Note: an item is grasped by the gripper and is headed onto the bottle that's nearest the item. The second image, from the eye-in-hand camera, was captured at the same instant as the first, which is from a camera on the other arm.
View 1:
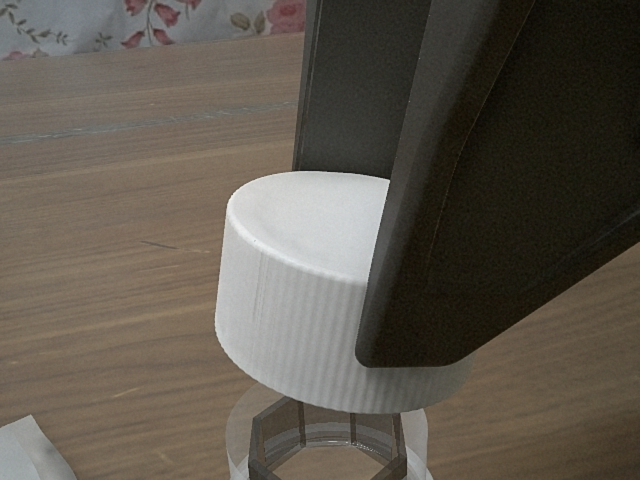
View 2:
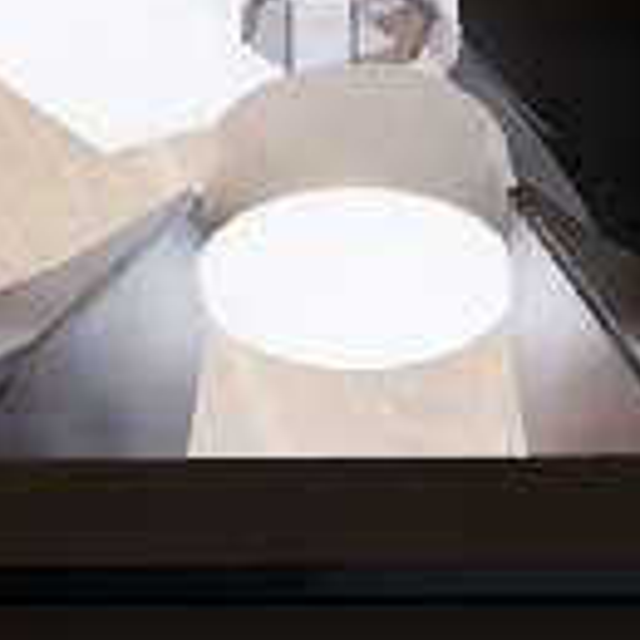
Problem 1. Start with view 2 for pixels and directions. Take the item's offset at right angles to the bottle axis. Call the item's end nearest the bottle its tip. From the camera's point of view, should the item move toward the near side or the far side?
Toward the far side.
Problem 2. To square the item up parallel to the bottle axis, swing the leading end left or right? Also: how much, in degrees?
1 degree left
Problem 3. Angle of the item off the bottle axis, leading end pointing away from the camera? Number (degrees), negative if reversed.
+11
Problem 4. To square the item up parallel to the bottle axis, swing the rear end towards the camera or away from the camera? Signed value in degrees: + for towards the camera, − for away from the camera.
-11
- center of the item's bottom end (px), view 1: (344, 331)
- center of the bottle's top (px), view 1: (326, 436)
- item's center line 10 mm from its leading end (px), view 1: (356, 270)
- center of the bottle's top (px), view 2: (337, 31)
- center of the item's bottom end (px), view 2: (356, 164)
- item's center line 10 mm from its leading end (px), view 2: (356, 230)
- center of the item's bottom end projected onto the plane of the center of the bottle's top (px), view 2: (353, 19)
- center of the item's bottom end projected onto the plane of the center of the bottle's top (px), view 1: (347, 442)
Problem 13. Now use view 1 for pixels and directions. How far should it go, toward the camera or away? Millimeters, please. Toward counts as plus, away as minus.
-2 mm
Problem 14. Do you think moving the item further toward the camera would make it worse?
Yes
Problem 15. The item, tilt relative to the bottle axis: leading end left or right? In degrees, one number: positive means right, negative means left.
-11
